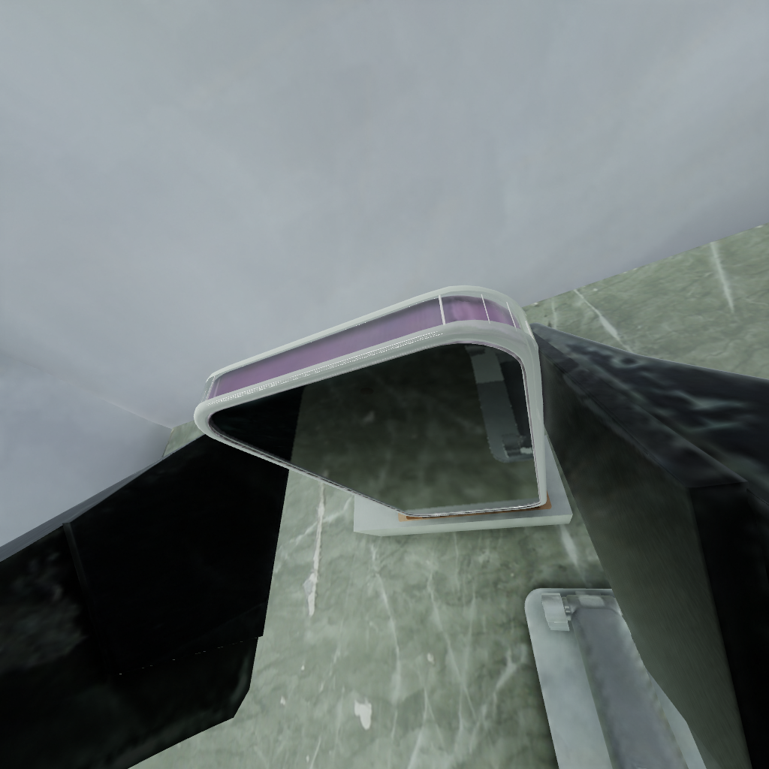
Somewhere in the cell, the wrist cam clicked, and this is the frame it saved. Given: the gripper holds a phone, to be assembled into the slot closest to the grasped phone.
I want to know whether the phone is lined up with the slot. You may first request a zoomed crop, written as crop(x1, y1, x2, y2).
crop(220, 220, 610, 610)
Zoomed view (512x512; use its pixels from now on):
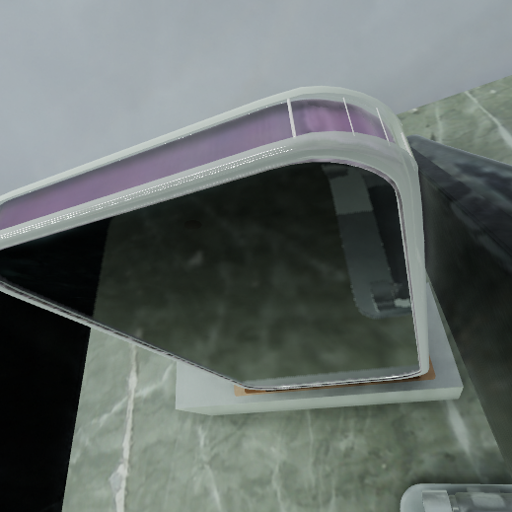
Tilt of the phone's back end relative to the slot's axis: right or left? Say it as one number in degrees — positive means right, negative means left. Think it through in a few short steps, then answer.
Leading end at (331, 372)
50 mm back along its center line: (302, 346)
If it were straight, that would be at (300, 348)
The difference has a component of 1.7 px right
At about 2.91 px/mm, that's 1.7 / 2.91 = 0.6 mm
Its back end leans asin(0.6 / 50) = 1° that way, so its leading end points left
Final answer: 1
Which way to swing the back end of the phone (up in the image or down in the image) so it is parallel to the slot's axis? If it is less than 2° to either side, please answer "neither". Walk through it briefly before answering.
Leading end at (331, 372)
50 mm back along its center line: (302, 346)
If it were straight, that would be at (300, 348)
The difference has a component of 2.5 px up in the image
At about 3.05 px/mm, that's 2.5 / 3.05 = 0.8 mm
Its back end leans asin(0.8 / 50) = 1° that way, so its leading end points down in the image
Final answer: neither
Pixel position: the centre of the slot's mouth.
(323, 372)
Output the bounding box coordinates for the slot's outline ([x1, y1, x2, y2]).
[243, 349, 421, 393]
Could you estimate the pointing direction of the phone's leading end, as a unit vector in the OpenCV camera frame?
[0.43, 0.49, 0.76]
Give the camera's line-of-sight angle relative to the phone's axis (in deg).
14°
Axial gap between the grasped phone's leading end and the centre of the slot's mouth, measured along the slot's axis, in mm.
Unclear from nearly end-on: about 0 to 19 mm. A side view would settle it.
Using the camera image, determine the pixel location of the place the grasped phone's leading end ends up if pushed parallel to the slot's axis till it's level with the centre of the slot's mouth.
(332, 373)
